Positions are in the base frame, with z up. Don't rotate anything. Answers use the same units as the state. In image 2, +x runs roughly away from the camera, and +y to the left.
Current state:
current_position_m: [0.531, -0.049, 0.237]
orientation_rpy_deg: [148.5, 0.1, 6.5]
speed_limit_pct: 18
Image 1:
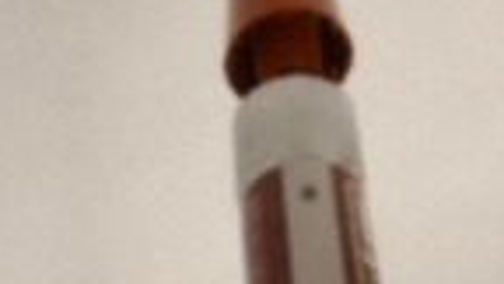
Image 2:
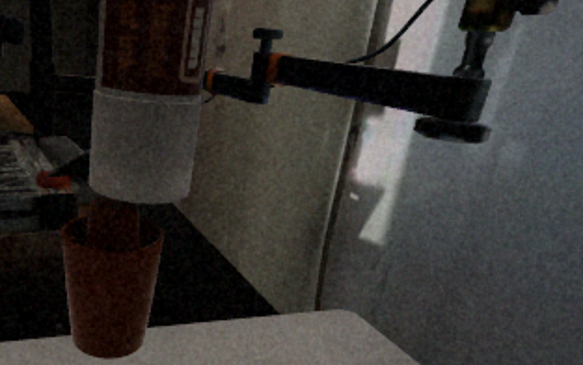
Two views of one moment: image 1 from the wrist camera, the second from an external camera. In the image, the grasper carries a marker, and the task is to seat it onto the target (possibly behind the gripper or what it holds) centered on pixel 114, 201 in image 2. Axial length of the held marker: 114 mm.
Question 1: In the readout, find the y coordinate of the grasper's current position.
-0.049 m
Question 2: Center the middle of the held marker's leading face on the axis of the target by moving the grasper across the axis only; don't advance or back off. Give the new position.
[0.530, -0.045, 0.237]
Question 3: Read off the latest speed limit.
18%
